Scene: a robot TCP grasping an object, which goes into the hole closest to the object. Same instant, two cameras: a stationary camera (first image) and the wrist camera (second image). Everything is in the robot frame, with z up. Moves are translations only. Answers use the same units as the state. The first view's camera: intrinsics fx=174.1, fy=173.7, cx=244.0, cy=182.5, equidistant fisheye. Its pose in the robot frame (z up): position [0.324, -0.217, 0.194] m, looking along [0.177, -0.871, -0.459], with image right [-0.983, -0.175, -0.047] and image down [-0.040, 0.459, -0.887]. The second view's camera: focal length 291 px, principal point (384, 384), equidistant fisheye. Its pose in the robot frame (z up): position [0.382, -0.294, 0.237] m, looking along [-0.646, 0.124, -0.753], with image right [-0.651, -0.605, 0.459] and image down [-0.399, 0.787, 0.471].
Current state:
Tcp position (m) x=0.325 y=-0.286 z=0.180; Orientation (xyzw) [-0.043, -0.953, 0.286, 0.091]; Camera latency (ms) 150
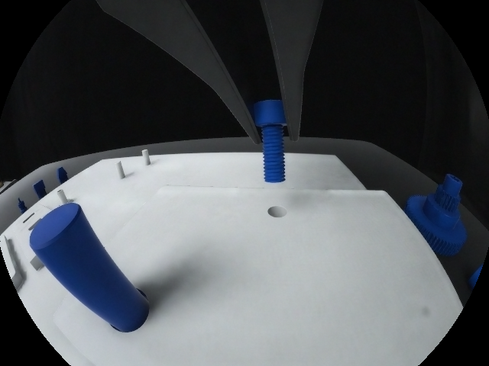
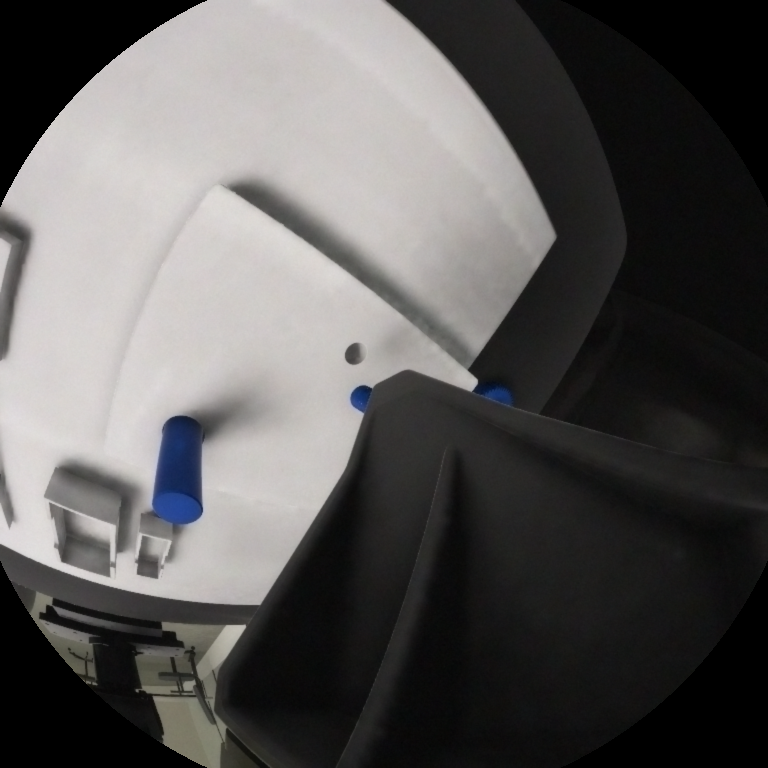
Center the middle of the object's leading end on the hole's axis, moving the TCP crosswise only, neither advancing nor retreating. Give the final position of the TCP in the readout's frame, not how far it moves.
x=0.323 y=-0.295 z=0.180
